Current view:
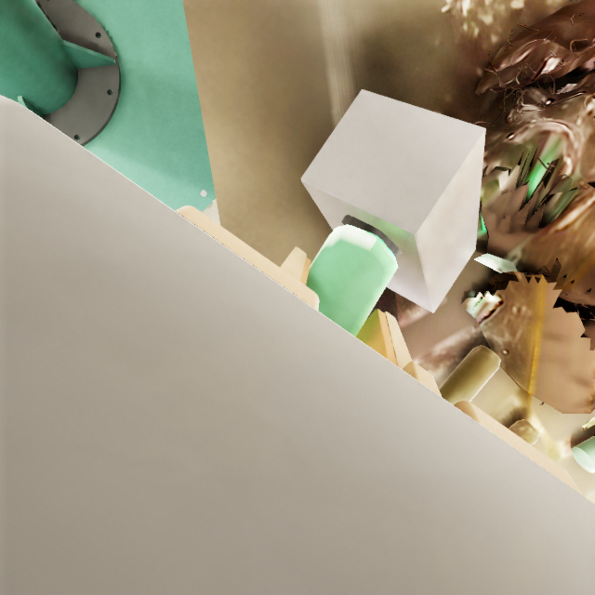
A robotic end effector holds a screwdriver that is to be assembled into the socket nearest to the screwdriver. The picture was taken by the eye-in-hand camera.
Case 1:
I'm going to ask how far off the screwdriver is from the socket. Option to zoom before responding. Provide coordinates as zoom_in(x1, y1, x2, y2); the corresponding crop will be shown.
zoom_in(280, 150, 470, 340)
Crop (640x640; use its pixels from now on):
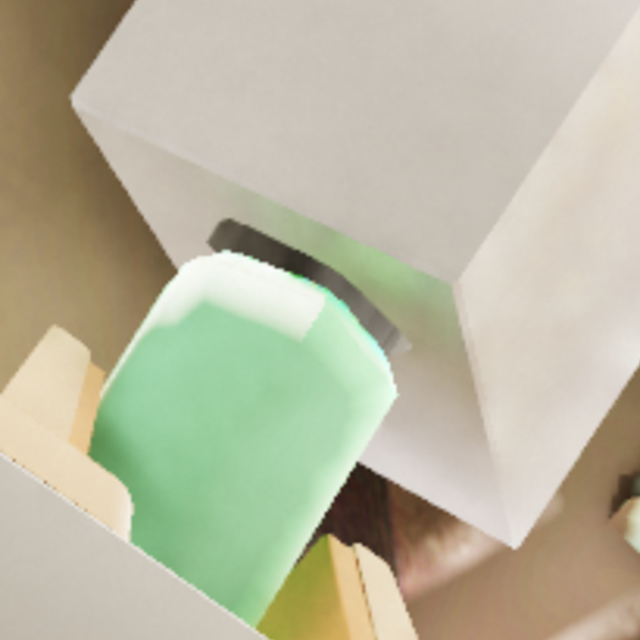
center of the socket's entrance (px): (304, 291)
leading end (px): (293, 315)
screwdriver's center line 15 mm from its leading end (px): (212, 445)
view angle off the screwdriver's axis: 66°
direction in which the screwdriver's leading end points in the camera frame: [0.53, -0.82, 0.23]
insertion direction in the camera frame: [0.56, -0.83, 0.04]
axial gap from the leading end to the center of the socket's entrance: 6.2 mm
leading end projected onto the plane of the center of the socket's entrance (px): (330, 260)
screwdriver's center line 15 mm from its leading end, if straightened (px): (204, 448)
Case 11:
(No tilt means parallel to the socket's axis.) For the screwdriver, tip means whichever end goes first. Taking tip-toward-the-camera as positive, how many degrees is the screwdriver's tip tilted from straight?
-11 degrees
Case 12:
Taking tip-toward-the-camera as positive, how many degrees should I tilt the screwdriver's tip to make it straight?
11 degrees
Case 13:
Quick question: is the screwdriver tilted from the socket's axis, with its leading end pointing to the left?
yes
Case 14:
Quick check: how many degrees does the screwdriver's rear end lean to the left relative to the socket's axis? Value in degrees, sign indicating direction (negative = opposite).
-2
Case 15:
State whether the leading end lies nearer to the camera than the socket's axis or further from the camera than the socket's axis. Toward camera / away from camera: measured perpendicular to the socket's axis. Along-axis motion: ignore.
nearer
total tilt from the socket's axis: 11°
